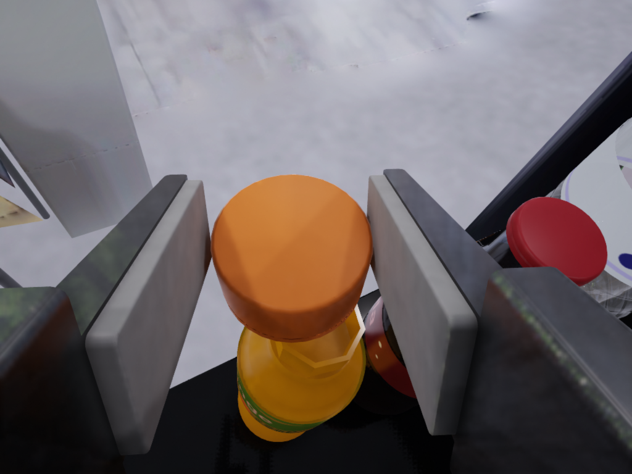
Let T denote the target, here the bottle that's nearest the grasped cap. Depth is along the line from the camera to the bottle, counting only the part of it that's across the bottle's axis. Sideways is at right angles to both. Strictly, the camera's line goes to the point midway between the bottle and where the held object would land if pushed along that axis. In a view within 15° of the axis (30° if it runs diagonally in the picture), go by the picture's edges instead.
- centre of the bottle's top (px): (320, 321)
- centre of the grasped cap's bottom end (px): (292, 274)
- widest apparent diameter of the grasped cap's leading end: 140 px
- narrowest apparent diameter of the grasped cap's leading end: 127 px
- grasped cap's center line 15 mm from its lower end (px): (292, 241)
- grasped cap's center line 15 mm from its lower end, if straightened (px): (301, 243)
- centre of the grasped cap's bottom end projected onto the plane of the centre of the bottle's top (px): (281, 314)
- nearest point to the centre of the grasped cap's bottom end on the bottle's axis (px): (341, 282)
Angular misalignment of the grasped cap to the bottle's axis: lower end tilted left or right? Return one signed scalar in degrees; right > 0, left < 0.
7
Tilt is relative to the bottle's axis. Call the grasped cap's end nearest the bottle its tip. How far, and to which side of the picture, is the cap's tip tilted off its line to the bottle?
7° to the right
